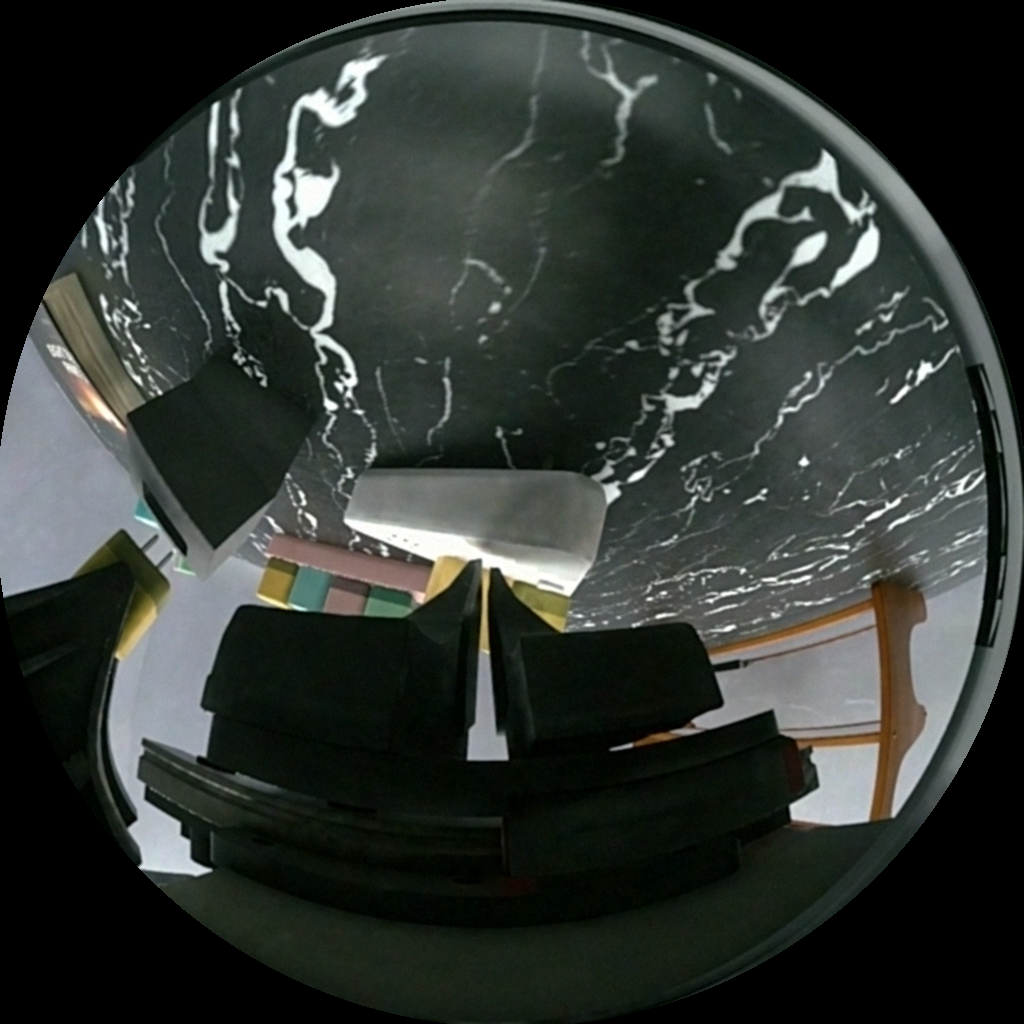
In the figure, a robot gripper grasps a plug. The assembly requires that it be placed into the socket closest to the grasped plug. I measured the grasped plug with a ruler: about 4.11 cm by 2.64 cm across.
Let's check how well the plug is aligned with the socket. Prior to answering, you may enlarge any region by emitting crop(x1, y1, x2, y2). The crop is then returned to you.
crop(100, 470, 270, 640)
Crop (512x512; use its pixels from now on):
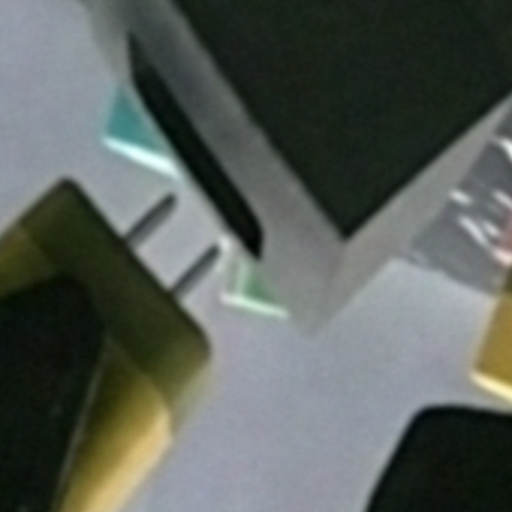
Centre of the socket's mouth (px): [190, 151]
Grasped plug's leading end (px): [196, 224]
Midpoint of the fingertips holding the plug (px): [115, 397]
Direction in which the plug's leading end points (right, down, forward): [0.10, -0.54, 0.83]
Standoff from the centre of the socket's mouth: 4.3 mm
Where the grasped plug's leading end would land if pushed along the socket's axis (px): [213, 209]
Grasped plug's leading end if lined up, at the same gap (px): [172, 167]

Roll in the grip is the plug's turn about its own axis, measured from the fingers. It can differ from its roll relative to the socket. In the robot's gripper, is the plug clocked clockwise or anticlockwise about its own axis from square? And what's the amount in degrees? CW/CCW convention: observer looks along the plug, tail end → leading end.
Anticlockwise, 8°

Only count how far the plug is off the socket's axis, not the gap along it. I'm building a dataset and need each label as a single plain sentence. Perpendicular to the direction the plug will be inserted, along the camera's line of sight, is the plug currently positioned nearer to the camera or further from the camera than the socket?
It is positioned further from the camera.

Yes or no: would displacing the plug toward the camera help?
Yes

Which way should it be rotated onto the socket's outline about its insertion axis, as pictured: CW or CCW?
CW

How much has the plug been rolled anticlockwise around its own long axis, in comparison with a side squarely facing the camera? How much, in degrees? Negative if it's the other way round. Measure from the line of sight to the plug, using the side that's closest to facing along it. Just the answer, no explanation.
19

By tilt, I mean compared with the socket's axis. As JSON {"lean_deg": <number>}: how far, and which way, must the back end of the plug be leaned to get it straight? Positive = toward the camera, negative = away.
{"lean_deg": -10}

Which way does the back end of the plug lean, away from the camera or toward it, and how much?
Toward the camera, 10 degrees.
